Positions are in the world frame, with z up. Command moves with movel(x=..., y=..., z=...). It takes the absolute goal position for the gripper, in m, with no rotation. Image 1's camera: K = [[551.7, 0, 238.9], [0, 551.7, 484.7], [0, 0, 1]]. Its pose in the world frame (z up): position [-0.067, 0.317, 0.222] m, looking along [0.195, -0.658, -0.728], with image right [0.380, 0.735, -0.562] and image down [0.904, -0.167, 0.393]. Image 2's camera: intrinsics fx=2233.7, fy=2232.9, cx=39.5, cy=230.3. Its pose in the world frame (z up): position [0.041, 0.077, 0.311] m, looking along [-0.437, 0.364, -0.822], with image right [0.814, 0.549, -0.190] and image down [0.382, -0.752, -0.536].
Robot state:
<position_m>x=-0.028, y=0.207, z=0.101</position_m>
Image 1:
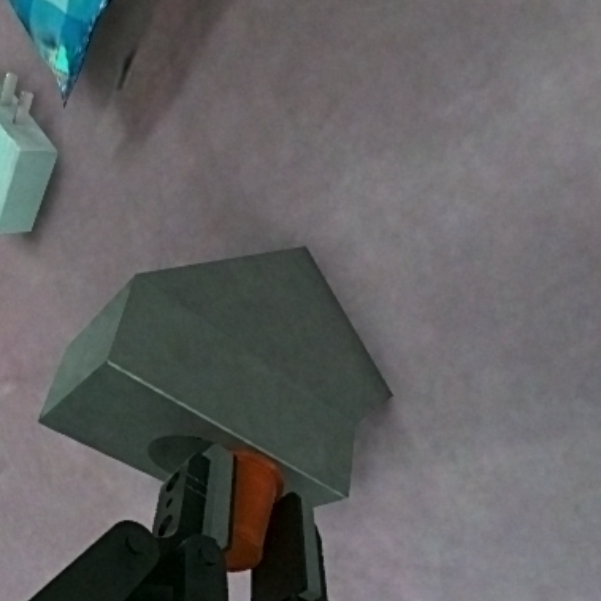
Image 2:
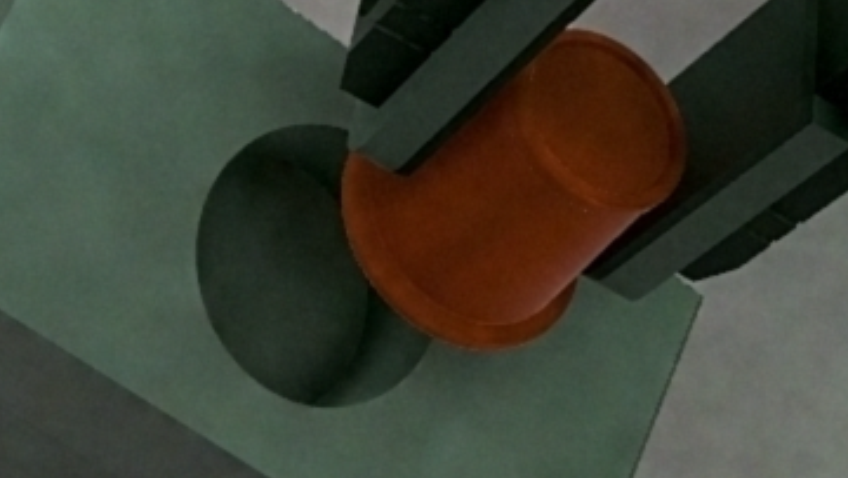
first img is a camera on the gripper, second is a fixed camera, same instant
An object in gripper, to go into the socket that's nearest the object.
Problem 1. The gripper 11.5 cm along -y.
movel(x=-0.028, y=0.092, z=0.101)
